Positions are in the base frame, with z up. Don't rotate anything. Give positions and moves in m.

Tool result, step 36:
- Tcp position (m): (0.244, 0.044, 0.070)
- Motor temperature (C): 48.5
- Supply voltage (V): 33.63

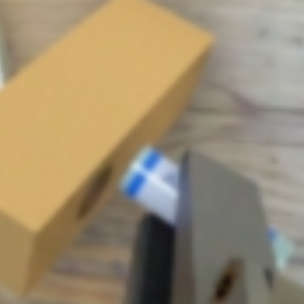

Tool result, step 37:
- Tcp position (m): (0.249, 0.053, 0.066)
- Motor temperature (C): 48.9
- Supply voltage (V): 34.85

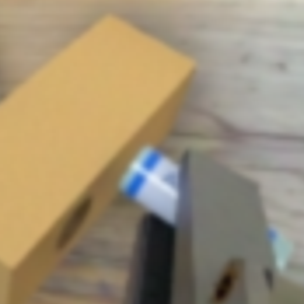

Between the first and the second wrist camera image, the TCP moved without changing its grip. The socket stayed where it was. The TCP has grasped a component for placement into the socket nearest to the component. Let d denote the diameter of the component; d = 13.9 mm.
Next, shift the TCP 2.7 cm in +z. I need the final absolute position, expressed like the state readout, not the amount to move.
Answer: (0.249, 0.053, 0.093)
